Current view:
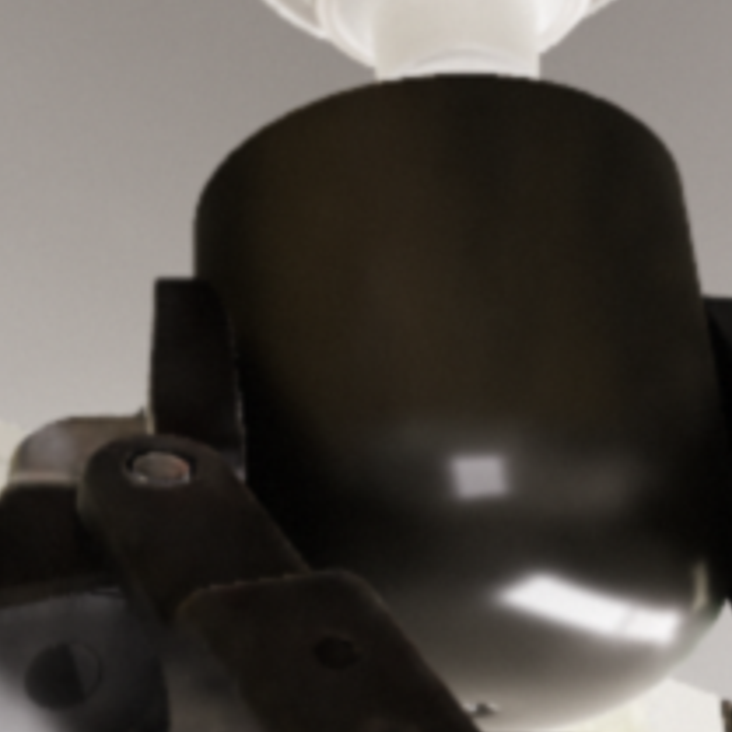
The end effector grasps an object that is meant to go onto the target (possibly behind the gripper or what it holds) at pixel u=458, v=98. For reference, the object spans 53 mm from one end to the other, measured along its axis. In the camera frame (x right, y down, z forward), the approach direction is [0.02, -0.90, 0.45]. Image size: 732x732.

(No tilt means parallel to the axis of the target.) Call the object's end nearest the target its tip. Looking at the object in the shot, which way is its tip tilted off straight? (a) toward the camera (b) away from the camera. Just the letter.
b
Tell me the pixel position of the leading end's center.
(434, 227)
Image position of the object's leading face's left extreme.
(196, 248)
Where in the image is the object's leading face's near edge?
(421, 73)
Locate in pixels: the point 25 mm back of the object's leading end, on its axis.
(453, 433)
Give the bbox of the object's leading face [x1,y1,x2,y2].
[193, 70, 682, 349]
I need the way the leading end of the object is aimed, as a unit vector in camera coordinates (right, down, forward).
[0.00, -0.84, 0.54]
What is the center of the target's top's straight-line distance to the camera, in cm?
18.8 cm
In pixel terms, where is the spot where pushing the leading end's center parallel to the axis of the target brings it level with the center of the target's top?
(427, 99)
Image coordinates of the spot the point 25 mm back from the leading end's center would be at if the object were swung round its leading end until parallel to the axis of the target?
(446, 444)
